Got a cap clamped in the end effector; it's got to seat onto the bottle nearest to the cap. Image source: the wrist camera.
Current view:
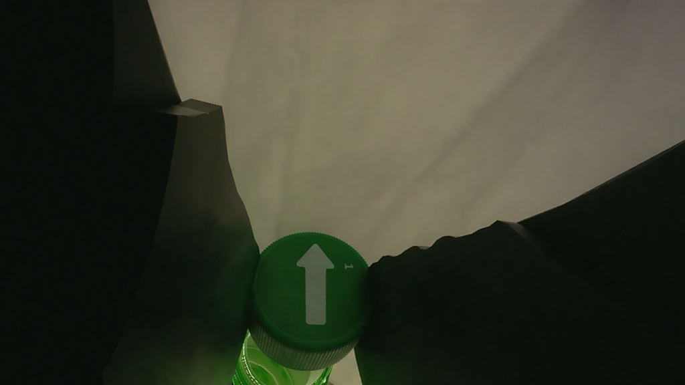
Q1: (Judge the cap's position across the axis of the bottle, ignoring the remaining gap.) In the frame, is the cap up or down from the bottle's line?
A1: It's up from the line in the frame.

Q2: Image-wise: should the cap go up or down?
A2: Down

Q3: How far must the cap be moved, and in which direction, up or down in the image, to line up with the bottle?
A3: 6 mm down

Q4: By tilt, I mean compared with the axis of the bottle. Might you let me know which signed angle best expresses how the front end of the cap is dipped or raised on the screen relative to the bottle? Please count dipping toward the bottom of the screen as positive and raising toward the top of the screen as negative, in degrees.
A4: +3°

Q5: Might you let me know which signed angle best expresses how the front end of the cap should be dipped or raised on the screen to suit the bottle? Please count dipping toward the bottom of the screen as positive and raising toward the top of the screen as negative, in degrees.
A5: -3°

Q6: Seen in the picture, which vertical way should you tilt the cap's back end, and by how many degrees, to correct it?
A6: Down, 3°

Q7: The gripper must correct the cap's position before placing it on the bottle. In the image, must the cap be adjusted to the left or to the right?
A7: To the left

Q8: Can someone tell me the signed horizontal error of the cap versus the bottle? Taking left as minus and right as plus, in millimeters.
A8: +1 mm

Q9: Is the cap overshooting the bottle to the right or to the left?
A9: right

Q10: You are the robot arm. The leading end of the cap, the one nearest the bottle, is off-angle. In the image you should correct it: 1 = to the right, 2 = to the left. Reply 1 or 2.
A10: 2

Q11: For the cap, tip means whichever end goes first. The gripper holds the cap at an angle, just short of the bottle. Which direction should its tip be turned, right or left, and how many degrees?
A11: Left, 7 degrees
